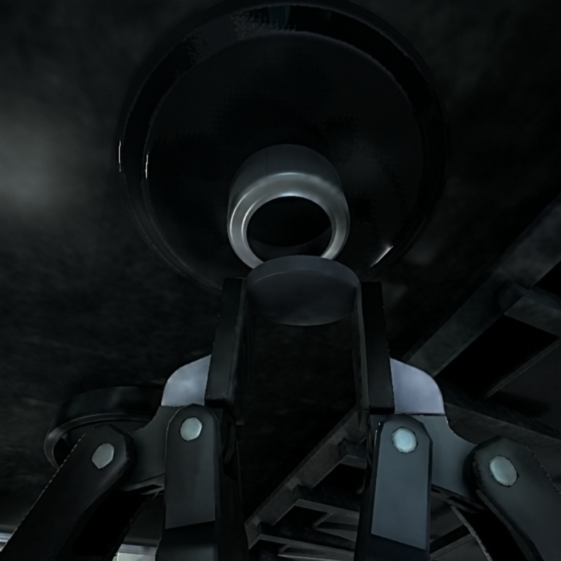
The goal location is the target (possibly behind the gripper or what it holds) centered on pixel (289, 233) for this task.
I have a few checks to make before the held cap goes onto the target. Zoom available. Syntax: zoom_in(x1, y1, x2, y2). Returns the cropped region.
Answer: zoom_in(180, 170, 440, 430)
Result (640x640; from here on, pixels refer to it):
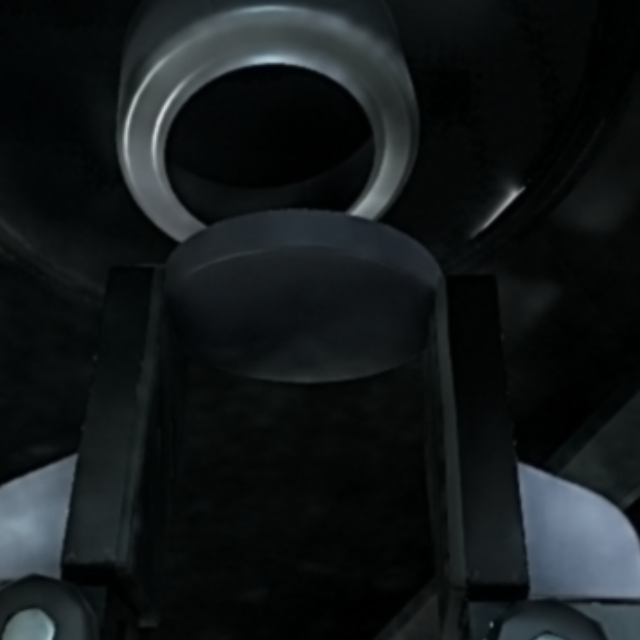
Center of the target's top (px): (270, 156)
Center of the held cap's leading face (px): (301, 284)
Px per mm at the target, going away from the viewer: 5.8
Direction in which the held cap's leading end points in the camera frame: [0.05, -0.86, 0.52]
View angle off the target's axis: 33°
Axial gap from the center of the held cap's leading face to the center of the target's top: 27.0 mm
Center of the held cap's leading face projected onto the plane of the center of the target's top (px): (285, 166)
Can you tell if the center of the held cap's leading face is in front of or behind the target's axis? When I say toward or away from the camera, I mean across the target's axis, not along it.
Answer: Behind
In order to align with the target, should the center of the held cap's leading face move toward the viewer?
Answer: Yes
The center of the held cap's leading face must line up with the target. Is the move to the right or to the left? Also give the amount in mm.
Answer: Left, 2.0 mm
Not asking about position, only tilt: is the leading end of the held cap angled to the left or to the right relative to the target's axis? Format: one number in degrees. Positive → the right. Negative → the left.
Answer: 7
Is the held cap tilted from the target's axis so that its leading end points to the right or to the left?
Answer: Right
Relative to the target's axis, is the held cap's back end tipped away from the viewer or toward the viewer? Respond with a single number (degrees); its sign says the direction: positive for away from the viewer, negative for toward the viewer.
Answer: 19
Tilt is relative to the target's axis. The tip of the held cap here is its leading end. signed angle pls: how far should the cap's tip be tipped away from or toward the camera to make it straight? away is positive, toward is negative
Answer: +19°
